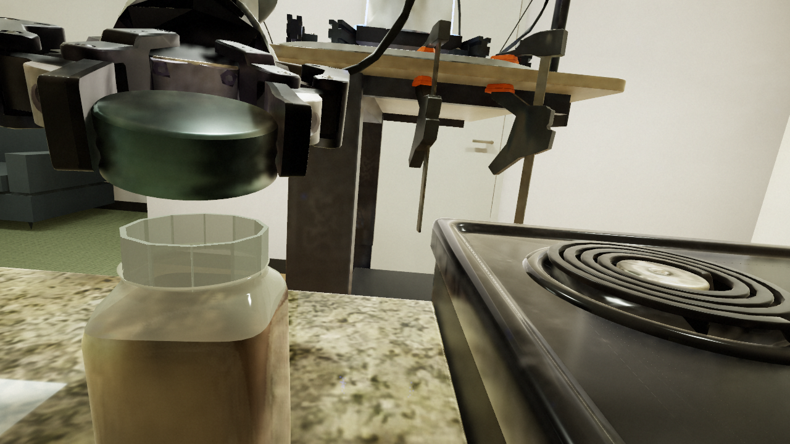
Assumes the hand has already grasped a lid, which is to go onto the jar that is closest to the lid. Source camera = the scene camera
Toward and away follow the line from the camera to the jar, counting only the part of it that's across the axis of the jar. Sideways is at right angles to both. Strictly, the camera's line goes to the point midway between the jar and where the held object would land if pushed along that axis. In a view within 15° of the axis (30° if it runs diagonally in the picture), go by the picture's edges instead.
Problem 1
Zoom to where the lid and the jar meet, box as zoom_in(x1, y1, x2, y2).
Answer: zoom_in(70, 30, 350, 310)
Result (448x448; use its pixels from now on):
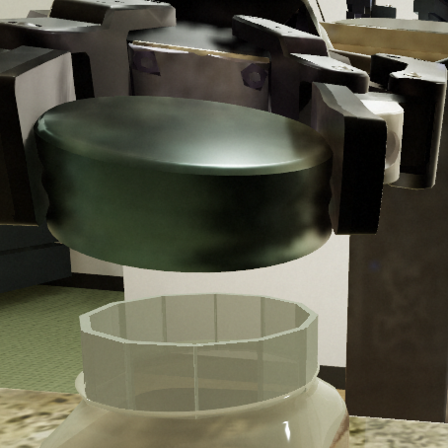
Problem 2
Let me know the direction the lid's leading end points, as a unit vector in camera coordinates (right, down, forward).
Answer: [-0.19, 0.88, 0.44]
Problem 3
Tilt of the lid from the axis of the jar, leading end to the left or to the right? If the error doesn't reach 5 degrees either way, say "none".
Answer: none
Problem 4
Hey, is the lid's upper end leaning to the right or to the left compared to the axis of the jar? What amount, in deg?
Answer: Left, 0.6 degrees
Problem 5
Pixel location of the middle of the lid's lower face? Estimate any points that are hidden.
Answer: [203, 218]
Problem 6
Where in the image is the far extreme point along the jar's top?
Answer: [206, 292]
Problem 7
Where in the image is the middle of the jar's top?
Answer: [207, 315]
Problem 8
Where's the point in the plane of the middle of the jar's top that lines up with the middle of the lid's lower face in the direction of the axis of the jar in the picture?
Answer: [205, 315]
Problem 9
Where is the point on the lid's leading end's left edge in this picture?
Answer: [46, 214]
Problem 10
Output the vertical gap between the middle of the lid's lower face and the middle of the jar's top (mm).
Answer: 17.8 mm
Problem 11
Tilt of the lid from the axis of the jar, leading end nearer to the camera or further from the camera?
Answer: Further
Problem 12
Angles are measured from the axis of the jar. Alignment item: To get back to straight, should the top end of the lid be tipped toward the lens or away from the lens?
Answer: The top end should be tipped 15.1° away from the lens.
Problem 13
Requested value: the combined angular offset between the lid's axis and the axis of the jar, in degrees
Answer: 15.2 degrees
